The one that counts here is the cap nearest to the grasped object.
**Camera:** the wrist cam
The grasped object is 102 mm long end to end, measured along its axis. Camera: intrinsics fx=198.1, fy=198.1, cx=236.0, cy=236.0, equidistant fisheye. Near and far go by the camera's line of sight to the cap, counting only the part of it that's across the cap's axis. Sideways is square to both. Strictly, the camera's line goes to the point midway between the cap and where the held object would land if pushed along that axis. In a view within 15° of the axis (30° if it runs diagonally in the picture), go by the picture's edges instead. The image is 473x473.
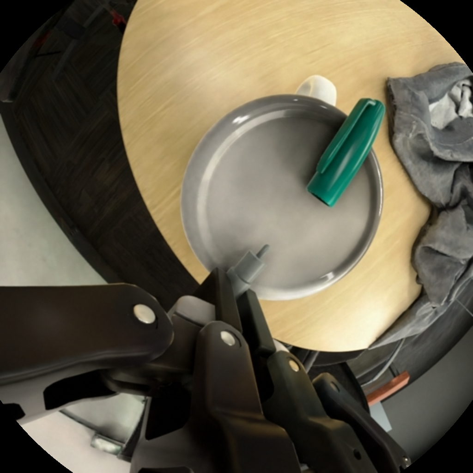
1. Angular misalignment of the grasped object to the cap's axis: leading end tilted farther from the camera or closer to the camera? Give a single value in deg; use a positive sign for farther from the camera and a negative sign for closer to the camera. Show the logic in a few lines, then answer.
If it were straight, the grasped object would be seen about 105° from end-on
It's seen about 94° from end-on
Its tail end leans 105 - 94 = 11° closer to the camera, so its leading end points farther from the camera
Final answer: 11
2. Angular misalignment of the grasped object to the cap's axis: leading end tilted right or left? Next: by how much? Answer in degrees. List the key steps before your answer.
Leading end at (269, 245)
20 mm back along its center line: (237, 281)
If it were straight, that would be at (241, 280)
The difference has a component of 2.6 px left
At about 2.34 px/mm, that's 2.6 / 2.34 = 1.1 mm
Its tail end leans asin(1.1 / 20) = 3° that way, so its leading end points right
Final answer: Right, 3 deg
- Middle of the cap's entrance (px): (318, 198)
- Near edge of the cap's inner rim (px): (319, 197)
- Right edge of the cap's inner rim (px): (330, 206)
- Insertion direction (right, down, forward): [0.54, -0.78, -0.31]
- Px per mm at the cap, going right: 2.6
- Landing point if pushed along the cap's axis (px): (308, 190)
